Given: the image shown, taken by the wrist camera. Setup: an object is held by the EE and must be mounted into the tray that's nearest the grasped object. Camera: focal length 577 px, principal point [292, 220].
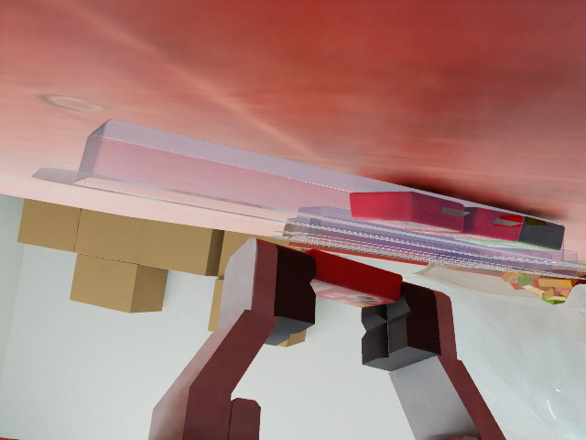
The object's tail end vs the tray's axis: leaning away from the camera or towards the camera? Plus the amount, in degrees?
15° towards
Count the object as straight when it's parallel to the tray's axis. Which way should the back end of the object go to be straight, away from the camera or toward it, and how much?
Away from the camera, 15 degrees.
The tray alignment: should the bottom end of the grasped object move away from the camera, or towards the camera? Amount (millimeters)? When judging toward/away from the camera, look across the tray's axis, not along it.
Can't tell exactly from this view: somewhere between 6.0 mm towards and 13.0 mm away. A closer look or another angle would help.
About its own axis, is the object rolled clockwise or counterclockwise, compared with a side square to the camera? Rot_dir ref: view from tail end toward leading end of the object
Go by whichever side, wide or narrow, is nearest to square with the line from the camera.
Clockwise
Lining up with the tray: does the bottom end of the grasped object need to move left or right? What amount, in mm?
0.2 mm right
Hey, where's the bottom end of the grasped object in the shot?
[341, 266]
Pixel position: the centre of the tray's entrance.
[347, 228]
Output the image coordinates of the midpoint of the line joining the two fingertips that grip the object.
[340, 269]
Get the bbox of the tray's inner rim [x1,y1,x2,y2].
[72, 177, 569, 265]
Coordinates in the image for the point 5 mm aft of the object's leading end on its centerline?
[338, 286]
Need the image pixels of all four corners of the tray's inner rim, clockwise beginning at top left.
[72, 183], [92, 177], [569, 265], [486, 256]
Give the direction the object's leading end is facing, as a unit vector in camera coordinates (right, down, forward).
[0.16, -0.94, 0.31]
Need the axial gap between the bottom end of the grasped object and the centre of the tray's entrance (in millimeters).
9.0
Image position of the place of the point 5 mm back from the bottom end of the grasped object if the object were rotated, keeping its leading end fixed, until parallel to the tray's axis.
[338, 286]
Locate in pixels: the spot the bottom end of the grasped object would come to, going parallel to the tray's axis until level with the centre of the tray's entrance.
[346, 229]
